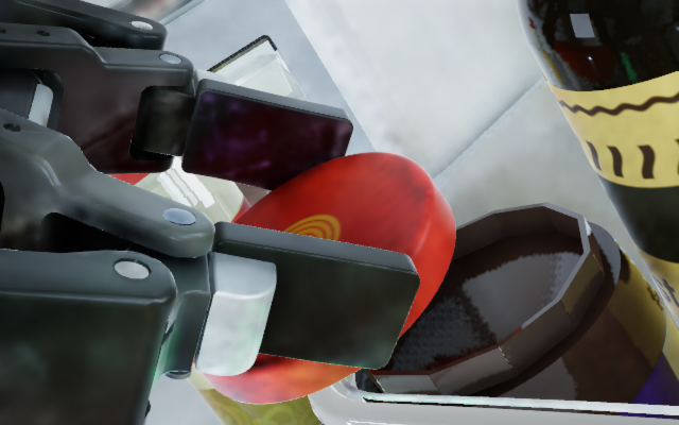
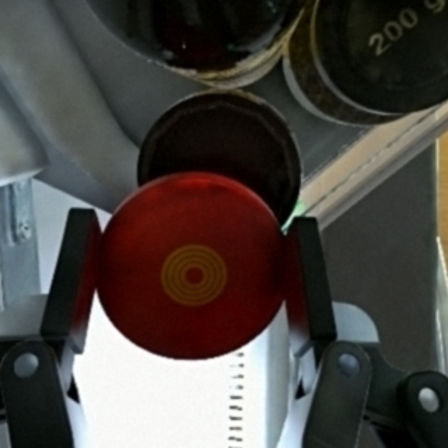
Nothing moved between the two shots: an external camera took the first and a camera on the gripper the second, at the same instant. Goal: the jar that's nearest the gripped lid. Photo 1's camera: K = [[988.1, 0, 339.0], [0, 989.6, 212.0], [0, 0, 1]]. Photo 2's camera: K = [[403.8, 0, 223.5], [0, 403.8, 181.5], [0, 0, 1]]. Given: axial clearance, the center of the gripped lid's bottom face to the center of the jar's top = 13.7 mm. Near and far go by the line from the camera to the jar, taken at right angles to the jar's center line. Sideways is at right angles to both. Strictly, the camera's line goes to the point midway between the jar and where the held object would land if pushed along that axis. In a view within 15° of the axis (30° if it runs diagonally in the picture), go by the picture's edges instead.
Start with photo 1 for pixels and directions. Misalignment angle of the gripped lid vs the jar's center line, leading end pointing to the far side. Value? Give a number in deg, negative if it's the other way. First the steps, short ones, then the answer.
Leading end at (324, 285)
10 mm back along its center line: (300, 253)
If it were straight, that would be at (300, 248)
The difference has a component of 2.8 px to the near side
At about 1.67 px/mm, that's 2.8 / 1.67 = 1.7 mm
Its back end leans asin(1.7 / 10) = 10° that way, so its leading end points to the far side
So: 10

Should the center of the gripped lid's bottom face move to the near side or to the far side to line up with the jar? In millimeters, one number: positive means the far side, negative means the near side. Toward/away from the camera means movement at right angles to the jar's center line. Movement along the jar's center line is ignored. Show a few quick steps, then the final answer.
Leading end at (324, 285), jar at (465, 282)
Gap along the axis ≈ 13.7 mm
Pushed straight on, it lands at (355, 332)
Its miss has a component of 15.3 px to the far side
Scale that way ≈ 2.07 px/mm
Offset = 15.3 / 2.07 = 7.4 mm
So: -7.4

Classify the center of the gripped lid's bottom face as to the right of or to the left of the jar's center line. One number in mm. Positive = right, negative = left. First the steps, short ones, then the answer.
Leading end at (324, 285), jar at (465, 282)
Gap along the axis ≈ 13.7 mm
Pushed straight on, it lands at (355, 332)
Its miss has a component of 119.3 px left
Scale that way ≈ 4.59 px/mm
Offset = 119.3 / 4.59 = 26.0 mm
So: -26.0
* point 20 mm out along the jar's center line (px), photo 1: (421, 208)
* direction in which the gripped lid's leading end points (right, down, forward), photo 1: [0.51, 0.71, 0.49]
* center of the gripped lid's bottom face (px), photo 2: (193, 261)
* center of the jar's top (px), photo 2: (215, 180)
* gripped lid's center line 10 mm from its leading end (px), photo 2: (194, 274)
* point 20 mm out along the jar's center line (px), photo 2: (208, 191)
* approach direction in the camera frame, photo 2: [0.09, -0.17, 0.98]
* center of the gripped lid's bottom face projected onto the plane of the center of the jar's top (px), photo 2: (199, 248)

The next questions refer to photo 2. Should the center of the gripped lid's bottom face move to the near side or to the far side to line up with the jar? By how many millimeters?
near side, 26.2 mm

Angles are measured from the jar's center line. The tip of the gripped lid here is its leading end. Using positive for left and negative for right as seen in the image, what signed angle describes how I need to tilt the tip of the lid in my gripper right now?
-10°
